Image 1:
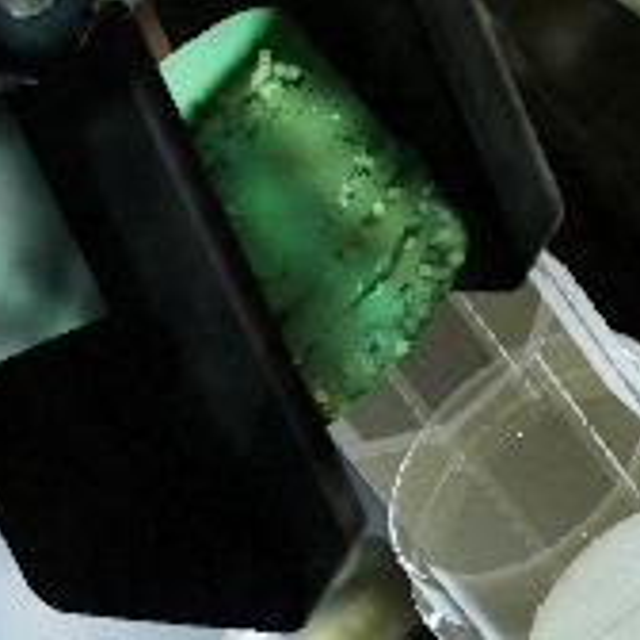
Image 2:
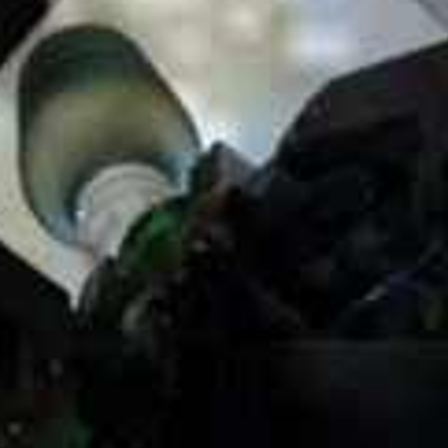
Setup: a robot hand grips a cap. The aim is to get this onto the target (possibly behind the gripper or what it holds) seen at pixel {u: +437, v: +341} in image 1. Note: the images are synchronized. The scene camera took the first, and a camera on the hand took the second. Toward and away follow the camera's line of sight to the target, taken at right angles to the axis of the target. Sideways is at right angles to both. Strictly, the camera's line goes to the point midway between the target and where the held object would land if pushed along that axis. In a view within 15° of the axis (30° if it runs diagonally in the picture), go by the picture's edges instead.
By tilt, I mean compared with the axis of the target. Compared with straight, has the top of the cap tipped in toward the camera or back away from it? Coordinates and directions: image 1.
It has tipped 13 degrees back away from the camera.
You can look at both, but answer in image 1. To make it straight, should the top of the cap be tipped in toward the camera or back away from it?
It should be tipped 13 degrees in toward the camera.
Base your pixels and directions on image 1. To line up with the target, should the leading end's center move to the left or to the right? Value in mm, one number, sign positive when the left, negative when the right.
-6.5
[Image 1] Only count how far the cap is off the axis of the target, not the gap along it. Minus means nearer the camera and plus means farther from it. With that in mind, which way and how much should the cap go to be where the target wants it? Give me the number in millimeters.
+6.0 mm
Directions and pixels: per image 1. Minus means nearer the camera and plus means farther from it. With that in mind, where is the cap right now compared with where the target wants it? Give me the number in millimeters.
-6.0 mm
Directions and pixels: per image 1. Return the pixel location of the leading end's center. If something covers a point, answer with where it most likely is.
[320, 351]
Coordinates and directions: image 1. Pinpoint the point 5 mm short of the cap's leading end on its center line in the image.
[271, 294]
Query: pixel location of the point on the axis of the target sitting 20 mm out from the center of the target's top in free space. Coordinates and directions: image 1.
[281, 135]
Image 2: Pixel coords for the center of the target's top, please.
[149, 270]
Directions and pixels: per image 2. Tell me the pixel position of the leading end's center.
[186, 252]
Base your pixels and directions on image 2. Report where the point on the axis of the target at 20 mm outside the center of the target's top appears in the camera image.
[165, 317]
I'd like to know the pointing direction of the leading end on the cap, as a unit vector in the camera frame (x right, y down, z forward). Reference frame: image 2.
[-0.23, -0.47, 0.85]
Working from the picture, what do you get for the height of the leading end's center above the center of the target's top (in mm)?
8.9
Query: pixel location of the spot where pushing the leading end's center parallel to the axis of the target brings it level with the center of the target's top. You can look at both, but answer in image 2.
[177, 234]
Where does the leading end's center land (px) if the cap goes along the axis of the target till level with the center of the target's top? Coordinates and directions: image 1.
[393, 442]
